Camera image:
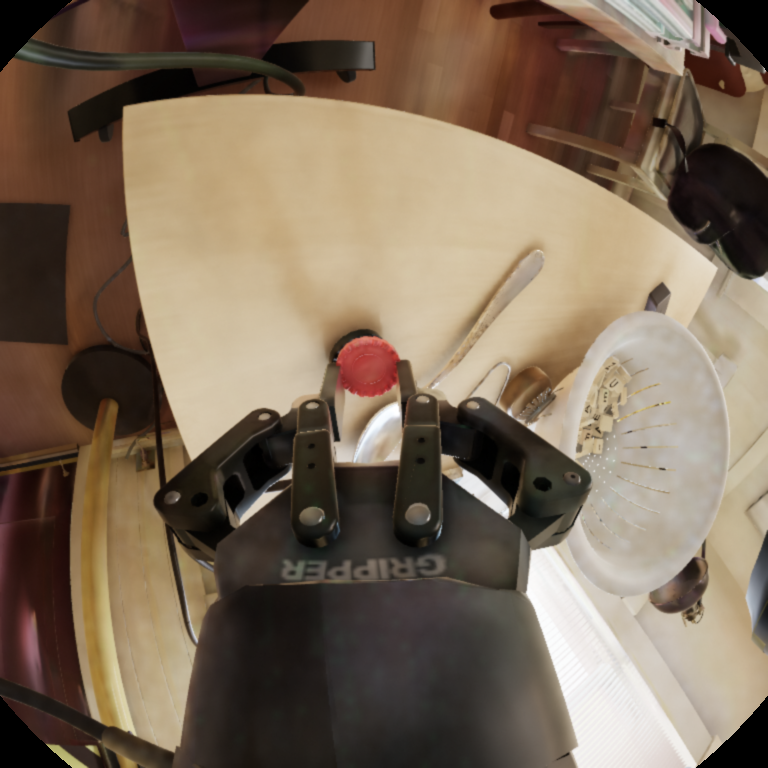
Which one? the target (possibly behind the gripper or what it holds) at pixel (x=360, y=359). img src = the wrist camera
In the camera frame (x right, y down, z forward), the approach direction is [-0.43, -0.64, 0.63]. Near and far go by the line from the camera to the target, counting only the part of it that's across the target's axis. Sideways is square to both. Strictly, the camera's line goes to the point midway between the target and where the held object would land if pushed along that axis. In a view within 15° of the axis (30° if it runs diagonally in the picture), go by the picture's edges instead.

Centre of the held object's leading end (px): x=368, y=365
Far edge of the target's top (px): x=372, y=376
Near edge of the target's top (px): x=348, y=340
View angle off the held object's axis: 27°
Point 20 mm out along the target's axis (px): x=376, y=384
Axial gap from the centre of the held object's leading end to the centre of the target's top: 9.3 mm
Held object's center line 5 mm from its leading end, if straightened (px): x=372, y=371
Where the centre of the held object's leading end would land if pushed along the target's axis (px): x=361, y=354
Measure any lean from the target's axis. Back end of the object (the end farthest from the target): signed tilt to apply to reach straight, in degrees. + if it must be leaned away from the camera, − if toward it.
24°
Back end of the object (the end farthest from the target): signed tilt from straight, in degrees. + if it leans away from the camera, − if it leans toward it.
-24°
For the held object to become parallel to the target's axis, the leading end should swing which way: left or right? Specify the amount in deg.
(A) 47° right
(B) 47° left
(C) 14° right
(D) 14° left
D
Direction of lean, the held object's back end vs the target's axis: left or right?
Left
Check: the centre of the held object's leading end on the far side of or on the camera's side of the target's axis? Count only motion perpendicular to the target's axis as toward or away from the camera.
Camera's side
